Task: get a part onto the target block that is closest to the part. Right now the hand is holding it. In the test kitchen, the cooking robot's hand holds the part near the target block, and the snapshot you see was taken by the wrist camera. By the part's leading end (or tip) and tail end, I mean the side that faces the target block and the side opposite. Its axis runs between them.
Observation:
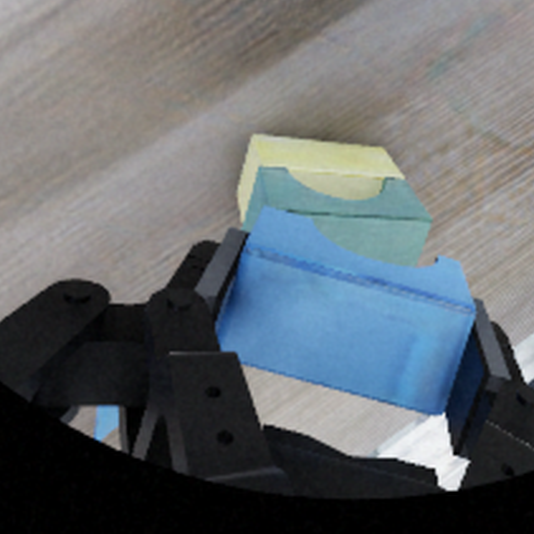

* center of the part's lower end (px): [348, 280]
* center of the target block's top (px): [345, 251]
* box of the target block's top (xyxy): [249, 208, 434, 288]
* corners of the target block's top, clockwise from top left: [269, 208], [434, 219], [410, 288], [249, 286]
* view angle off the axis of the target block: 41 deg
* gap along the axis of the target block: 27 mm
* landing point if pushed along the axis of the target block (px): [327, 228]
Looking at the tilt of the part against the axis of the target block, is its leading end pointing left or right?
right
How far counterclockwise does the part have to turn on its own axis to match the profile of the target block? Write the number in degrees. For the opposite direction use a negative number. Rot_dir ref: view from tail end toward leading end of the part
4
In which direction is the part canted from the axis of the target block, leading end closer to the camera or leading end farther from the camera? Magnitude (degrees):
farther, 20 deg
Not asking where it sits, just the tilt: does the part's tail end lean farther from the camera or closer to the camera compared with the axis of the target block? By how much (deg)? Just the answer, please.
closer, 20 deg
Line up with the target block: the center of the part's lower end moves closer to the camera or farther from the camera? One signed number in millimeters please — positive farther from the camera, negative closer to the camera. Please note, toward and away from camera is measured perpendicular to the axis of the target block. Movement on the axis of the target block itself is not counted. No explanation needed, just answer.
13
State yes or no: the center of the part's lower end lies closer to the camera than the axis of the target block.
yes
